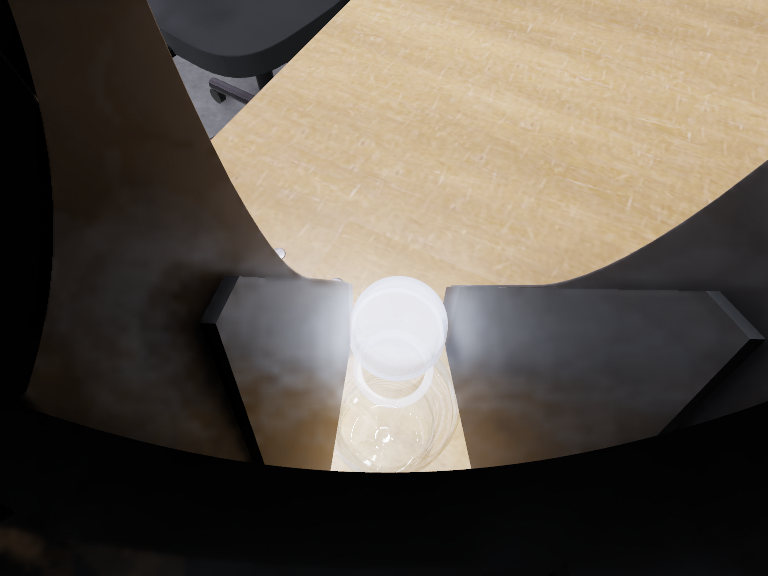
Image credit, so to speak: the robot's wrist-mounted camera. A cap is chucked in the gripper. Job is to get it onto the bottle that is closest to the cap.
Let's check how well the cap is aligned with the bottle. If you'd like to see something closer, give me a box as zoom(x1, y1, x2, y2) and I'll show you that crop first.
zoom(270, 230, 460, 420)
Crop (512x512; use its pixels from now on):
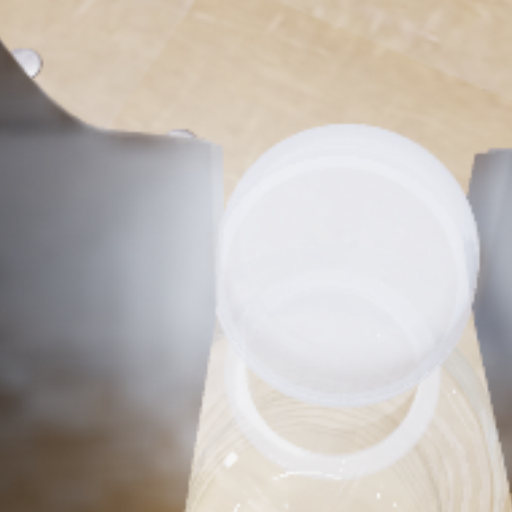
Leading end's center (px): [341, 276]
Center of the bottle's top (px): [332, 367]
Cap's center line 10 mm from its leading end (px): [348, 251]
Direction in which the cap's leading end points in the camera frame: [-0.04, 0.35, 0.94]
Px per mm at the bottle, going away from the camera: 7.2
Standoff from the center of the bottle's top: 34.0 mm
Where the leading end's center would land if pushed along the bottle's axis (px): [328, 371]

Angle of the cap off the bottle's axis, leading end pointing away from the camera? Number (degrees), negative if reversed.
7

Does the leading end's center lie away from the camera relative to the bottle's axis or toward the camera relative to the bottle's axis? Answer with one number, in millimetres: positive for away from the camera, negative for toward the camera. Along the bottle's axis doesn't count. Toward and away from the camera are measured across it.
-0.5

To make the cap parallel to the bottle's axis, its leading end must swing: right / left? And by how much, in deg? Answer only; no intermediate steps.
Right, 2 degrees
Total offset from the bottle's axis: 0.7 mm
